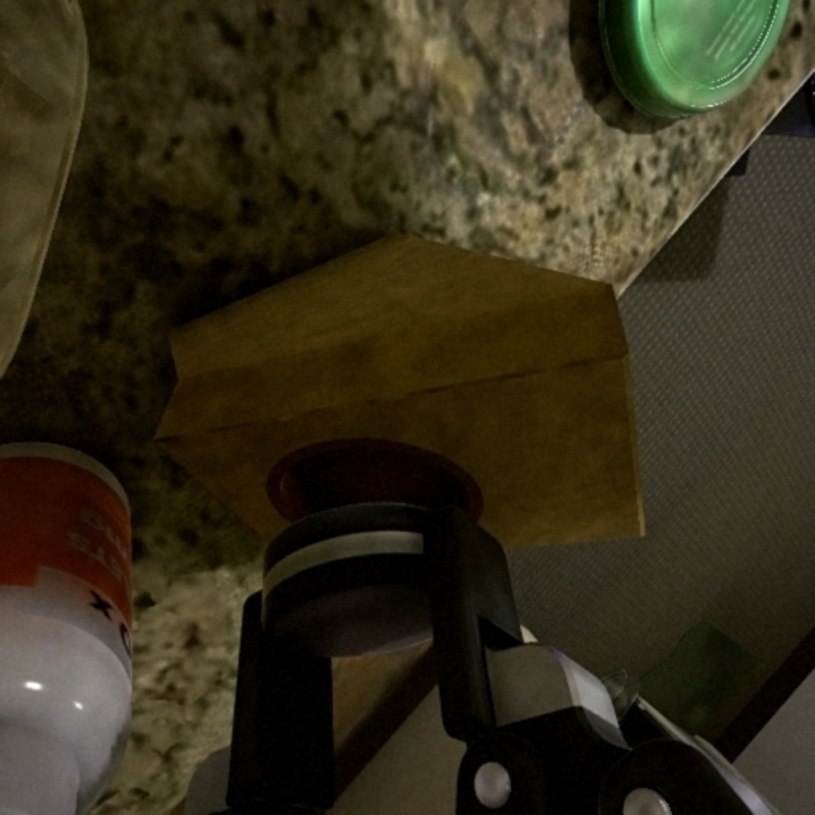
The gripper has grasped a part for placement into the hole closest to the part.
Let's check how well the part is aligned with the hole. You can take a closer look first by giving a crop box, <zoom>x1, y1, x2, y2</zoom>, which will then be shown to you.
<zoom>210, 330, 620, 740</zoom>
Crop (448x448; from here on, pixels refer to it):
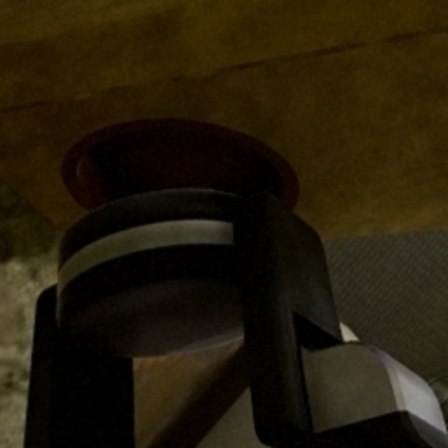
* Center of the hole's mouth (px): [180, 188]
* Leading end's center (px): [167, 242]
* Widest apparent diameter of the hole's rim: 208 px
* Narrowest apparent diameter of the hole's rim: 105 px
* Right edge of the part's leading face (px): [270, 234]
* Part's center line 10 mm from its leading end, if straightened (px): [161, 294]
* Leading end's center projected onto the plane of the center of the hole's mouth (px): [174, 183]
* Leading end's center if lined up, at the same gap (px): [173, 247]
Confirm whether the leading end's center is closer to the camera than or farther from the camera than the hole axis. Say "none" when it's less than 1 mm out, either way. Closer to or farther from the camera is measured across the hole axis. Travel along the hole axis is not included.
Closer
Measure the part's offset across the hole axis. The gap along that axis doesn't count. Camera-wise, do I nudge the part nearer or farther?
farther
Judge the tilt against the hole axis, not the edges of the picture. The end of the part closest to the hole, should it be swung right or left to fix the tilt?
It should be swung right.
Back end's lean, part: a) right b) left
a
